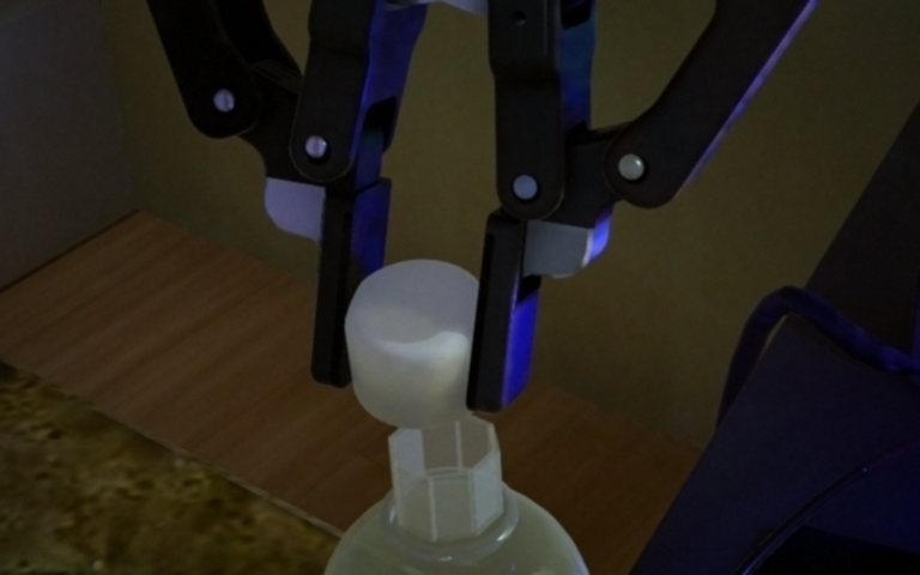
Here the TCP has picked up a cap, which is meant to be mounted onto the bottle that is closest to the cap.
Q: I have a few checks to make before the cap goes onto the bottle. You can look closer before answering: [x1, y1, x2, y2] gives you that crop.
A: [270, 225, 620, 575]
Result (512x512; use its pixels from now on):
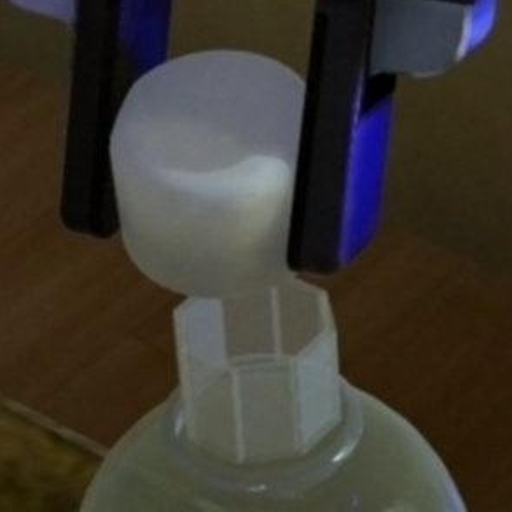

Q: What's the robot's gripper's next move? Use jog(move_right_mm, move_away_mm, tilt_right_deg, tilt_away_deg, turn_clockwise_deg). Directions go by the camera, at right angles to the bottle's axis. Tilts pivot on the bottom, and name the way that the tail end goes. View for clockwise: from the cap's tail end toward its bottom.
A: jog(2.7, -0.4, 3, 11, 0)
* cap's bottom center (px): (227, 219)
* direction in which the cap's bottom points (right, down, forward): [0.08, 0.71, 0.70]
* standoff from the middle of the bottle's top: 16.7 mm
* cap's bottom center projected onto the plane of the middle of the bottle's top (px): (234, 319)
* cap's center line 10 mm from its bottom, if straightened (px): (222, 156)
